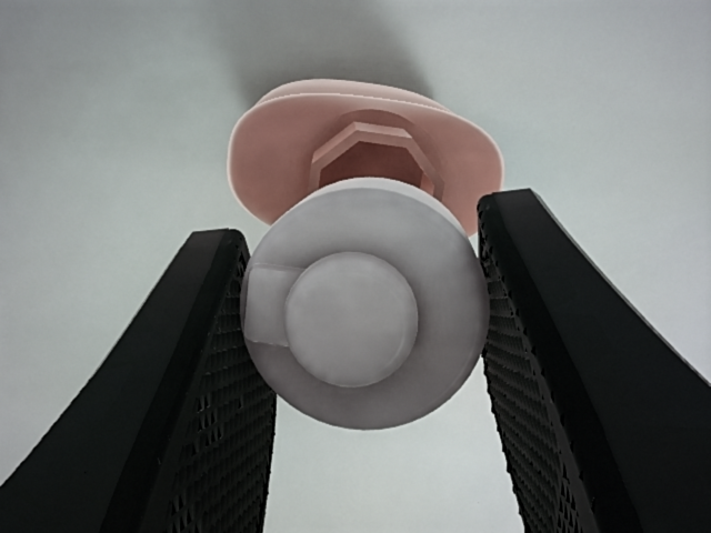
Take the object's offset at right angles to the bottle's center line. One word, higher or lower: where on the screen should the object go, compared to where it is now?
higher
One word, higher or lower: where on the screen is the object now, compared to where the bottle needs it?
lower
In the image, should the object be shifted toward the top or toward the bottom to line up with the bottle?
Toward the top
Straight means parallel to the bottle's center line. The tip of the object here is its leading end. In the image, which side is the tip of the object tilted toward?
Right
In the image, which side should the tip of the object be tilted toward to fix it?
Left
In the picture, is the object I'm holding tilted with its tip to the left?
No
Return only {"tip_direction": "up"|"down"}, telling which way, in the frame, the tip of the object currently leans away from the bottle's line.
{"tip_direction": "down"}
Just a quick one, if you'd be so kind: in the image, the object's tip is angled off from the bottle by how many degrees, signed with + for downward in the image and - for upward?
+5°
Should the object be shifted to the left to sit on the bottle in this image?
No
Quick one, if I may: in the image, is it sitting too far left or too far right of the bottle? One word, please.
left
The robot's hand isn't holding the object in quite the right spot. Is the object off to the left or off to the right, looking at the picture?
It's off to the left.
